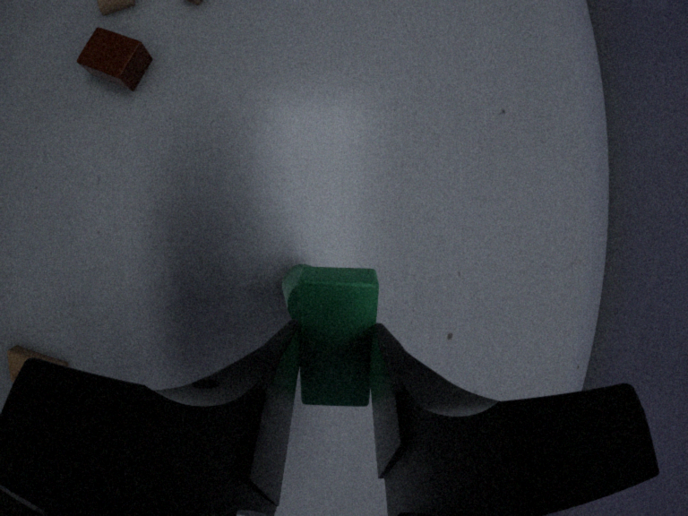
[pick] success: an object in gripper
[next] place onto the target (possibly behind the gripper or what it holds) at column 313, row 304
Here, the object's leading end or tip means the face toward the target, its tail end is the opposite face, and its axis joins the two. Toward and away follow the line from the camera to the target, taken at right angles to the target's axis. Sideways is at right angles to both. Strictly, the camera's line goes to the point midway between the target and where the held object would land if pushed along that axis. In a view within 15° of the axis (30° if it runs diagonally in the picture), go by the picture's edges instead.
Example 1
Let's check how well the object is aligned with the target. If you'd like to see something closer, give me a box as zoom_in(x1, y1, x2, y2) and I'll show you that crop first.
zoom_in(240, 260, 440, 460)
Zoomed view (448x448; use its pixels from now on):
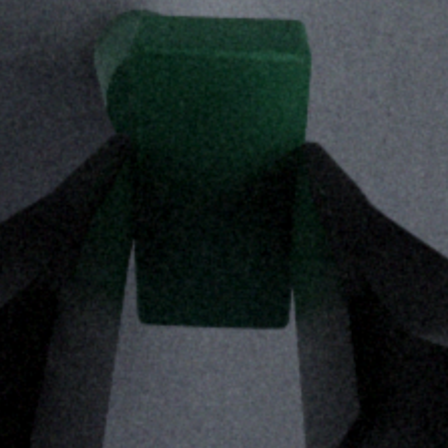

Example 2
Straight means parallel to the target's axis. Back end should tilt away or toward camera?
toward

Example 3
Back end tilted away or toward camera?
away

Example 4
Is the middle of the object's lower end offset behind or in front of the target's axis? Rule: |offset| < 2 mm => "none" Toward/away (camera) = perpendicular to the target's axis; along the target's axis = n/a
none

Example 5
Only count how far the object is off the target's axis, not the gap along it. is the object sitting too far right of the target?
yes

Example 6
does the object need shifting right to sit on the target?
no

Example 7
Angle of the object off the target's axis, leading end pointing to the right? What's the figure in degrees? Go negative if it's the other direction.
18

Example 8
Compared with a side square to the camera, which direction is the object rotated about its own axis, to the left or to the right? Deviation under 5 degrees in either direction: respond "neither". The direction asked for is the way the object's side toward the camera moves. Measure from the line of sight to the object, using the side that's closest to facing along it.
neither

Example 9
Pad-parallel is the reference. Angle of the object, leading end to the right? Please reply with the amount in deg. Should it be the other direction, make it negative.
0

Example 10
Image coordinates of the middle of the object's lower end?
x=217, y=160

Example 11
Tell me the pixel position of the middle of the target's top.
x=165, y=100

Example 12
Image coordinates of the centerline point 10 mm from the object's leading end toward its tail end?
x=216, y=188

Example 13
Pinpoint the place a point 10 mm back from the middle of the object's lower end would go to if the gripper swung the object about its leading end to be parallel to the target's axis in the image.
x=229, y=177

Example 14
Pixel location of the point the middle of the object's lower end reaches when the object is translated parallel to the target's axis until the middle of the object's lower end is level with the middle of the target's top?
x=175, y=94

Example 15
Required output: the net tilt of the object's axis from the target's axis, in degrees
18 degrees
